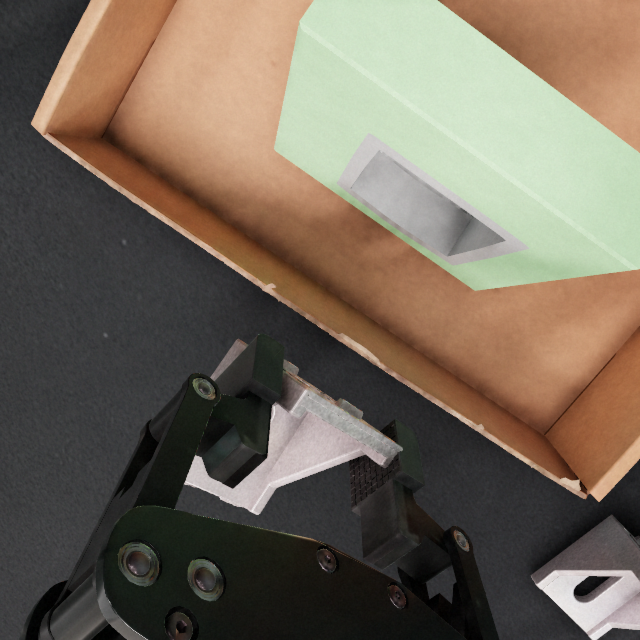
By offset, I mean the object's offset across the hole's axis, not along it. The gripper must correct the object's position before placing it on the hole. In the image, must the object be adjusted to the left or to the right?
To the left
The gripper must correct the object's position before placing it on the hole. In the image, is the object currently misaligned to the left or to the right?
To the right
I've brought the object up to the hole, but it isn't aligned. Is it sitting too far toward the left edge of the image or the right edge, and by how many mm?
The right edge, 3 mm
